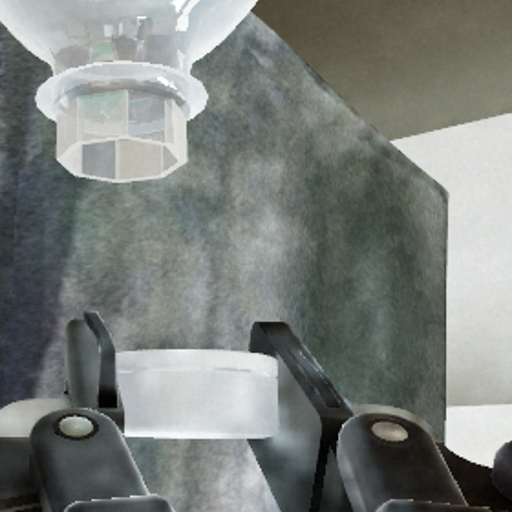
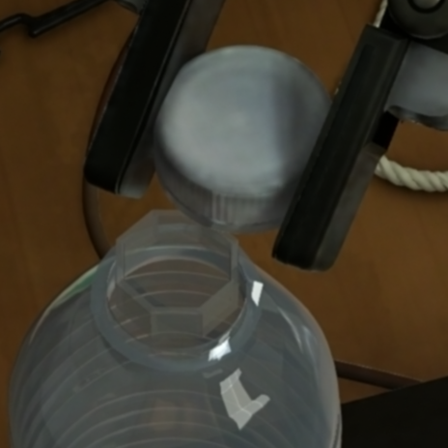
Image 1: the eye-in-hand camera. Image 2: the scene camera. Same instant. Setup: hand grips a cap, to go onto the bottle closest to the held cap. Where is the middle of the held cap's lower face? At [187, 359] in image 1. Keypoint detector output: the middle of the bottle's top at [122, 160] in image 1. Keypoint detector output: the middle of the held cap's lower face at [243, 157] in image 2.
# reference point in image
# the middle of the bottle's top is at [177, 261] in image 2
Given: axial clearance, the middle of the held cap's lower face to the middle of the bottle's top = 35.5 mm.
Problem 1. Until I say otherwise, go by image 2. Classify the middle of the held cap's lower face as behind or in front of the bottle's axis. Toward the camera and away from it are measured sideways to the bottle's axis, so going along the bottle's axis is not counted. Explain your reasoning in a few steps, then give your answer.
Image 2: leading end at [243, 157], bottle at [177, 261]
Image 1: leading end at [187, 359], bottle at [122, 160]
Let g be the gap along the axis, d the offset away from image 2's camera, and s the offset to the right in image 2
s ≈ 10.5 mm
In image 2 it looks 16.7 mm out along the axis: 0.54 g + 0.84 d - 0.02 s = 16.7
In image 1 it looks 32.8 mm out along the axis: 0.93 g - 0.35 d - 0.11 s = 32.8
Solving: g = 35.5 mm, d = -2.7 mm
=> In front

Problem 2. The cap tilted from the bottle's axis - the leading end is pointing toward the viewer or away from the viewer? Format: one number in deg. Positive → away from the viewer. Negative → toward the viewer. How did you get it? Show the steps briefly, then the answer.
Leading end at [243, 157]
10 mm back along its center line: [244, 123]
If it were straight, that would be at [245, 120]
The difference has a component of 2.9 px toward the viewer
At about 5.17 px/mm, that's 2.9 / 5.17 = 0.6 mm
Its rear end leans asin(0.6 / 10) = 3° that way, so its leading end points away from the viewer
=> 3

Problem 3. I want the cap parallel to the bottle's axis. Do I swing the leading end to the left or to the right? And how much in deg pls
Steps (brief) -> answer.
Leading end at [243, 157]
10 mm back along its center line: [244, 123]
If it were straight, that would be at [245, 120]
The difference has a component of 1.5 px to the left
At about 6.41 px/mm, that's 1.5 / 6.41 = 0.2 mm
Its rear end leans asin(0.2 / 10) = 1° that way, so its leading end points to the right
=> 1° left
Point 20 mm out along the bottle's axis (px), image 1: [122, 269]
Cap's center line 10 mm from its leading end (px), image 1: [188, 421]
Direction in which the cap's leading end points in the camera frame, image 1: [0.02, -0.96, 0.28]
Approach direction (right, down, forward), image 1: [0.02, -0.94, 0.34]
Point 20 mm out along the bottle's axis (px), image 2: [178, 197]
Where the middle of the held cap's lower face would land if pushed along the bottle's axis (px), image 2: [236, 275]
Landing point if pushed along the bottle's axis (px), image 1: [182, 159]

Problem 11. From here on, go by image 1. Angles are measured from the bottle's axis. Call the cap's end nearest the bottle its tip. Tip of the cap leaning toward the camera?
Yes

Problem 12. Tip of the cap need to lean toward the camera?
No
